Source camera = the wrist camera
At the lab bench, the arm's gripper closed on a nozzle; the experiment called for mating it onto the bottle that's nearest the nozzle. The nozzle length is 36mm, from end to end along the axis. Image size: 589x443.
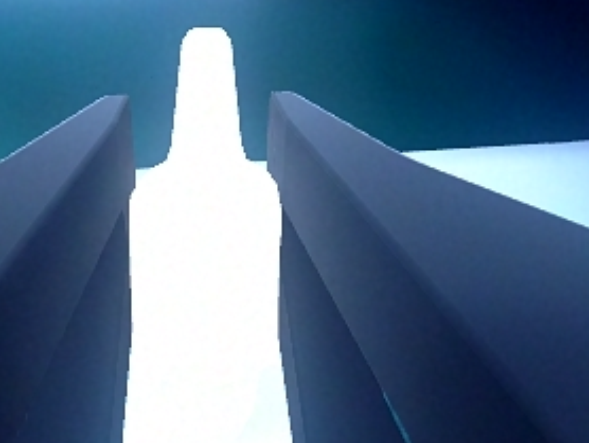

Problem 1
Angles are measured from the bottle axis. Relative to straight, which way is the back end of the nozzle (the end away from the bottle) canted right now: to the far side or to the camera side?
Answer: Far side

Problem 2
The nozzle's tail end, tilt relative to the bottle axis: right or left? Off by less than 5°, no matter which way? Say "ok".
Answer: ok

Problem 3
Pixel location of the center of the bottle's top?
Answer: (206, 353)

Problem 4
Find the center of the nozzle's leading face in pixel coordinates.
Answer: (206, 338)

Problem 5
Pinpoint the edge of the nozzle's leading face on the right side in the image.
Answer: (280, 337)

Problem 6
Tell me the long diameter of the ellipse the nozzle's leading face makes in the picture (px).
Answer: 149 px

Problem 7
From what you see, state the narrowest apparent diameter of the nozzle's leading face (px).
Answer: 88 px

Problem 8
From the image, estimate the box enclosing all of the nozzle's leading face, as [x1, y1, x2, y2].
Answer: [131, 298, 280, 386]

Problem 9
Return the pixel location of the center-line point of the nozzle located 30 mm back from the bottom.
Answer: (198, 90)

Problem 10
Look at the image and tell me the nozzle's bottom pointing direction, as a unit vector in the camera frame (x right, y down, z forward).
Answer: [0.01, 0.92, 0.40]

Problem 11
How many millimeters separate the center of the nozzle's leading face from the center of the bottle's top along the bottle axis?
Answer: 4 mm

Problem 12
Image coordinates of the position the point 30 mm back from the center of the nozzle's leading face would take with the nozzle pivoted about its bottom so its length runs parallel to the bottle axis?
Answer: (209, 193)

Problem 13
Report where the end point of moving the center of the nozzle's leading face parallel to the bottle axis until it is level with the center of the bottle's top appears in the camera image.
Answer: (205, 354)

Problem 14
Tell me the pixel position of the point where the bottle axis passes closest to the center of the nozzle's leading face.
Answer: (206, 338)

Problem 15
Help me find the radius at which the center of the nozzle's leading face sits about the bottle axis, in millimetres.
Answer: 0 mm
